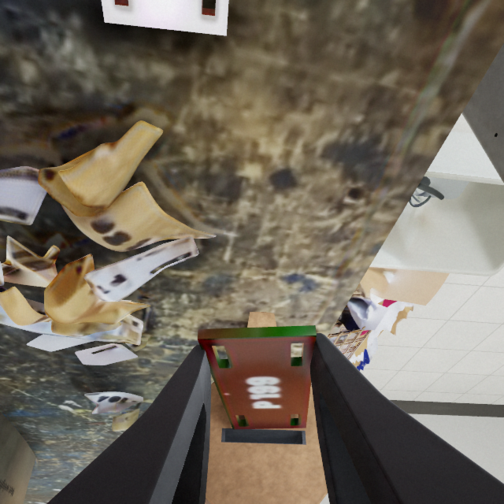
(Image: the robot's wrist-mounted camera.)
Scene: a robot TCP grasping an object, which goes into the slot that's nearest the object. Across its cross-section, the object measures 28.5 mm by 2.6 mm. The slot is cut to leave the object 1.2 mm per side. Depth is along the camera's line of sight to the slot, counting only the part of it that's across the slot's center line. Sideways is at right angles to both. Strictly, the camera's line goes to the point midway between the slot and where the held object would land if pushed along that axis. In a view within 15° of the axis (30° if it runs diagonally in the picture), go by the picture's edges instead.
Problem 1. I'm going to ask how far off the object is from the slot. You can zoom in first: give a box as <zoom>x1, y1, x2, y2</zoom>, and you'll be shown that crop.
<zoom>220, 240, 450, 470</zoom>
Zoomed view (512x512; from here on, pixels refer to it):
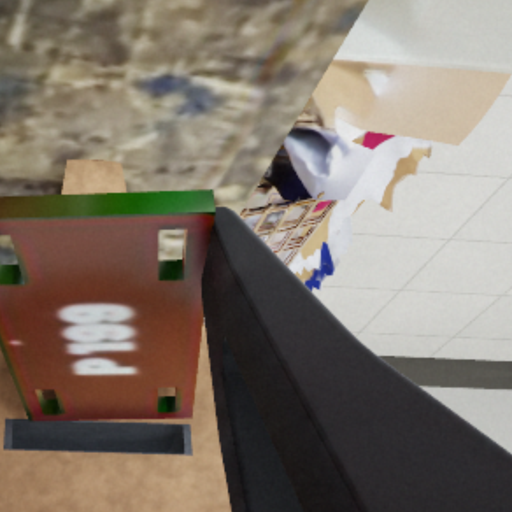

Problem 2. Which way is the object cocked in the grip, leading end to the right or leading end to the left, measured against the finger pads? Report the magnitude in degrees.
right, 2°

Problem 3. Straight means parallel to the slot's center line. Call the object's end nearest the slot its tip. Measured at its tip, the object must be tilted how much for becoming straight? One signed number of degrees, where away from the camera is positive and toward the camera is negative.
-6°

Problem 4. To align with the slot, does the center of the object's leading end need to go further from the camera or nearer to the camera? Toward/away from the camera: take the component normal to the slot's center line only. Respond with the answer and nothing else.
nearer
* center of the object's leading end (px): (110, 412)
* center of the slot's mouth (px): (98, 436)
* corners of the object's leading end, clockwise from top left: (29, 406), (191, 402), (192, 418), (29, 421)
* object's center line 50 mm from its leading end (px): (95, 307)
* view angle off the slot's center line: 18°
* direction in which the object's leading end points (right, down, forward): [0.07, 0.61, 0.79]
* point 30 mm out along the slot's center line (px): (119, 376)
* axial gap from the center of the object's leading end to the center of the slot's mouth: 0.5 cm
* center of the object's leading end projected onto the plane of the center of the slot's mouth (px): (106, 422)
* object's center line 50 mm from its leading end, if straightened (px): (154, 290)
